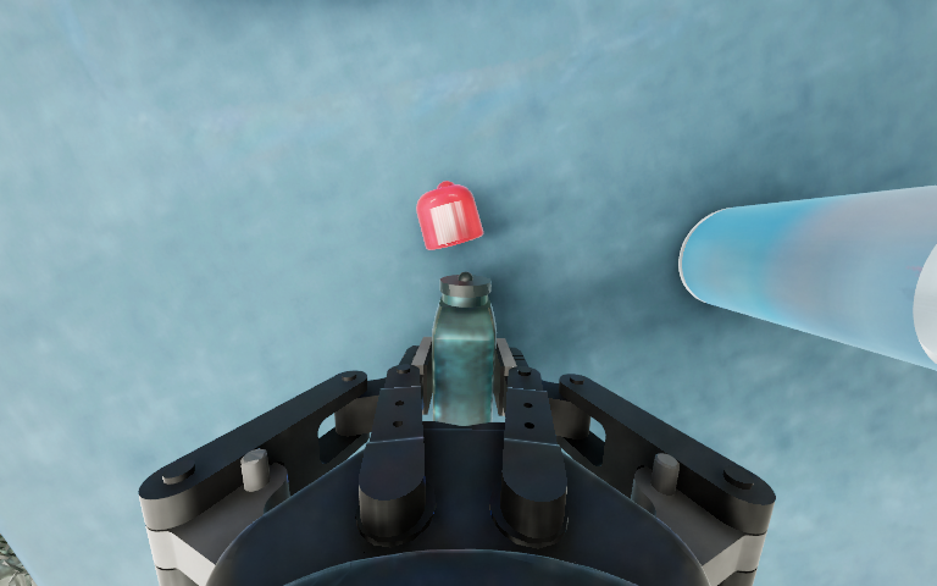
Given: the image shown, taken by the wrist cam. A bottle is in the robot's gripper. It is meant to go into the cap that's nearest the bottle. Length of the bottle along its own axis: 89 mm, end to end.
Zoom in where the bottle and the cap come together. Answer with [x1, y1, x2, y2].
[340, 200, 570, 430]
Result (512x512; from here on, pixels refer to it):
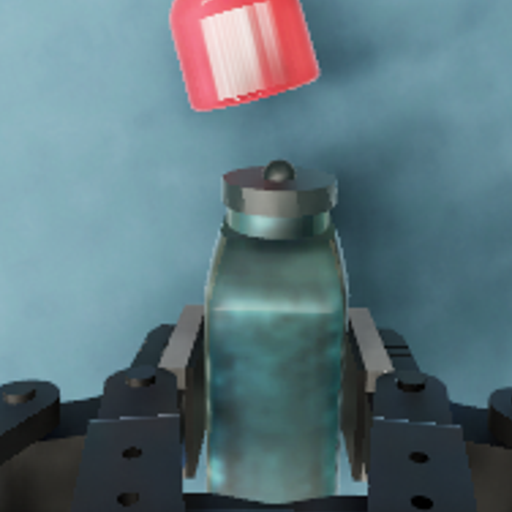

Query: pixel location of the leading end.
[280, 159]

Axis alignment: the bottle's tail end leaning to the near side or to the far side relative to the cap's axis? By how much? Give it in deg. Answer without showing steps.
Far side, 1.9 deg

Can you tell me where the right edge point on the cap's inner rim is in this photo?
[312, 79]

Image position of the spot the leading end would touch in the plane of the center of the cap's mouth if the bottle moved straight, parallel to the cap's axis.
[263, 96]

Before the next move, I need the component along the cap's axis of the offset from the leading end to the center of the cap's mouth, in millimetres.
13.1 mm

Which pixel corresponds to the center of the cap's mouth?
[256, 94]

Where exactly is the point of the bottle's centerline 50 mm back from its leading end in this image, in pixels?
[275, 377]

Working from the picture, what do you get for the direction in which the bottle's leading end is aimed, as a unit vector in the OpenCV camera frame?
[0.02, -0.96, -0.27]

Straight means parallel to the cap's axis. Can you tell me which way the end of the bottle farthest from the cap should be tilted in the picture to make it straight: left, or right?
Right

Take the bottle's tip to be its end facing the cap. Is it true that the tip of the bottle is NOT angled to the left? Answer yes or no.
yes
